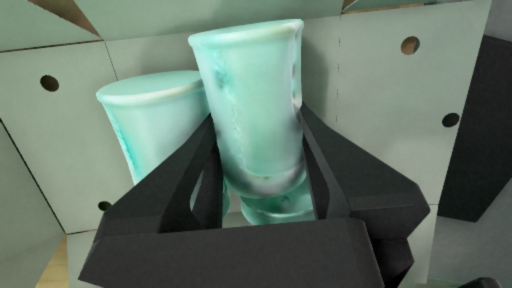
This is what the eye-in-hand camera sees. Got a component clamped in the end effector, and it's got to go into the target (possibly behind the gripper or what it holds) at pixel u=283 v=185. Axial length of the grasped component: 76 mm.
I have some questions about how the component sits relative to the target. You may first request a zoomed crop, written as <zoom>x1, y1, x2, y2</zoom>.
<zoom>160, 8, 440, 288</zoom>
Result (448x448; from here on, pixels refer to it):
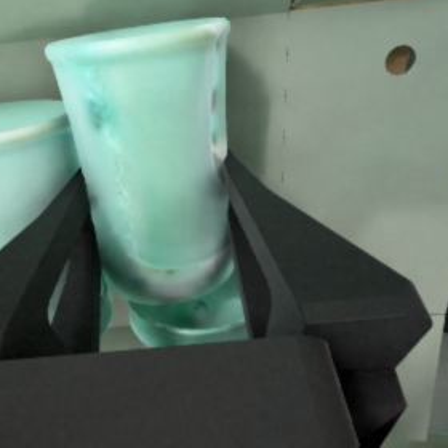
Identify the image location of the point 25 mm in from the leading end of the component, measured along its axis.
(159, 199)
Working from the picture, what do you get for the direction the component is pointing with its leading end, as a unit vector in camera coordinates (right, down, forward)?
[0.13, 0.88, 0.46]
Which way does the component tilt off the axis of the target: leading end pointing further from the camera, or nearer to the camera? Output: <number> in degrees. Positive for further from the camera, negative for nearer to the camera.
1
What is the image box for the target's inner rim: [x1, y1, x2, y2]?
[131, 248, 266, 328]
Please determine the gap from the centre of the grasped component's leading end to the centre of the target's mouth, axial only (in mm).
8.2
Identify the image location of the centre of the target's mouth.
(197, 283)
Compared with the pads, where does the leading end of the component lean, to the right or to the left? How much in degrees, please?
0°
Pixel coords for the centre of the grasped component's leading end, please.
(168, 262)
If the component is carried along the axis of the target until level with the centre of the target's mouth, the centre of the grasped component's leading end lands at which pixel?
(170, 281)
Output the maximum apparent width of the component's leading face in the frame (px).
133
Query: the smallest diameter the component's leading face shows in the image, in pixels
74
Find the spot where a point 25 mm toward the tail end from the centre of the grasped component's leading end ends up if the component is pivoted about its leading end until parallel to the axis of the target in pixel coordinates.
(160, 198)
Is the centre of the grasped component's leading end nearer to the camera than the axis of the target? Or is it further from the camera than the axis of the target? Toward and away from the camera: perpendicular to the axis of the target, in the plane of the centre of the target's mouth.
Further
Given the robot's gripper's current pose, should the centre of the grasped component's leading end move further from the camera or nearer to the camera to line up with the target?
Nearer
